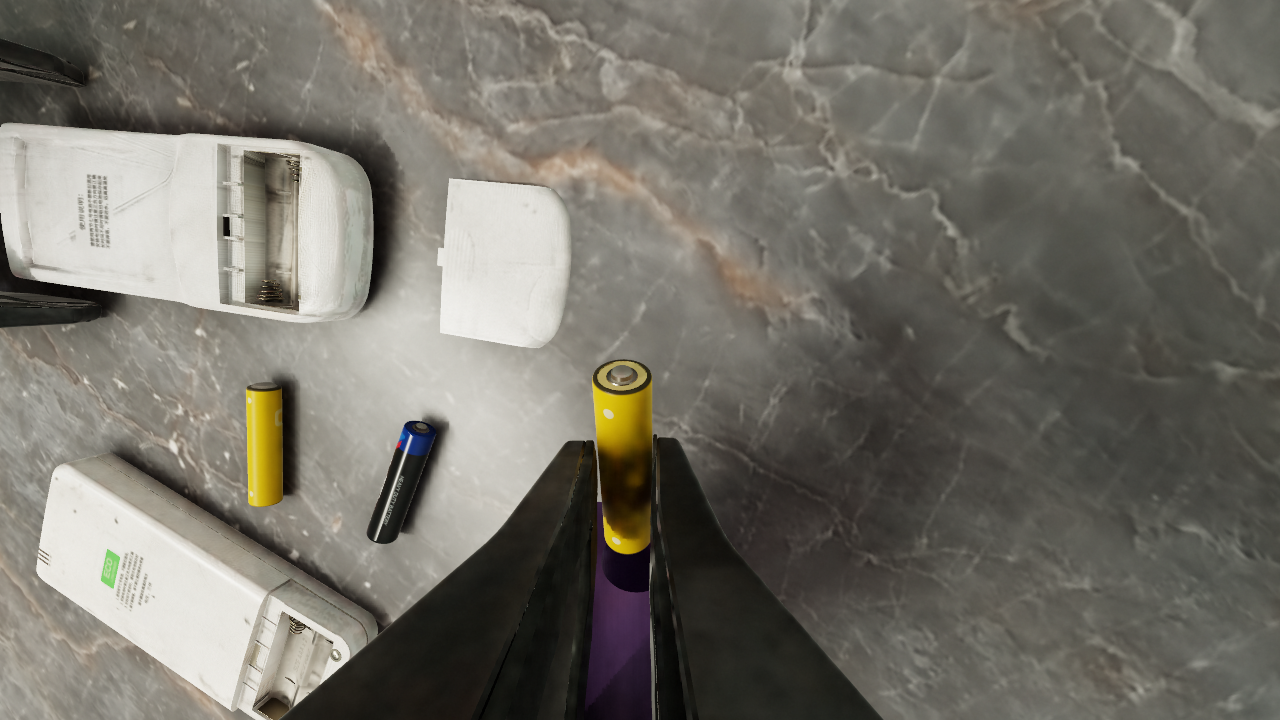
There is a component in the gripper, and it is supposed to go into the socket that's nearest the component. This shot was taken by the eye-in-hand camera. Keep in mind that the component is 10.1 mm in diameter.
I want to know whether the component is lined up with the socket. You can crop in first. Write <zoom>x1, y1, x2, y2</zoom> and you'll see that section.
<zoom>540, 420, 770, 650</zoom>
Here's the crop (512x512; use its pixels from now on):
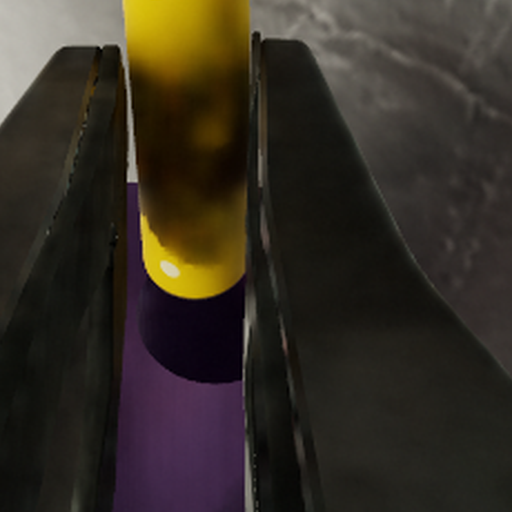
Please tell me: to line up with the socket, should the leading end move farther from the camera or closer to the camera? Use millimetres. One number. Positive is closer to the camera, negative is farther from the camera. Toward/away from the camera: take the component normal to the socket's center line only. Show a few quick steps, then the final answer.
Leading end at [197, 261], socket at [215, 309]
Gap along the axis ≈ 2.4 mm
Pushed straight in, it lands at [197, 276]
Its miss has a component of 33.4 px farther from the camera
Scale that way ≈ 9.21 px/mm
Offset = 33.4 / 9.21 = 3.6 mm
=> 3.6
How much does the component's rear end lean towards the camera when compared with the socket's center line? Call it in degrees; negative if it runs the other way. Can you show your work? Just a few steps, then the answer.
If it were straight, the component would be seen about 36° from end-on
It's seen about 37° from end-on
Its rear end leans 37 - 36 = 1° farther from the camera, so its leading end points closer to the camera
=> -1
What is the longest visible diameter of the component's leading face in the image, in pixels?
106
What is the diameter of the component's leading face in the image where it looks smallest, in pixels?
88
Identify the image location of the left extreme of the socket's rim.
[136, 312]
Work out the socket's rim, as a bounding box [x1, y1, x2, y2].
[136, 242, 295, 384]
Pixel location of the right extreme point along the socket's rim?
[295, 306]
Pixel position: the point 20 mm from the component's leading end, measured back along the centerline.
[191, 112]
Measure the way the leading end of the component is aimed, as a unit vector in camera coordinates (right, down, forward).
[0.01, 0.82, 0.57]
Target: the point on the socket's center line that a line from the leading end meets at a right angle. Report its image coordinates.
[215, 293]
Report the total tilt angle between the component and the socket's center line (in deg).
2
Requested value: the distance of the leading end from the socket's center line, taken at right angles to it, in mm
4.0
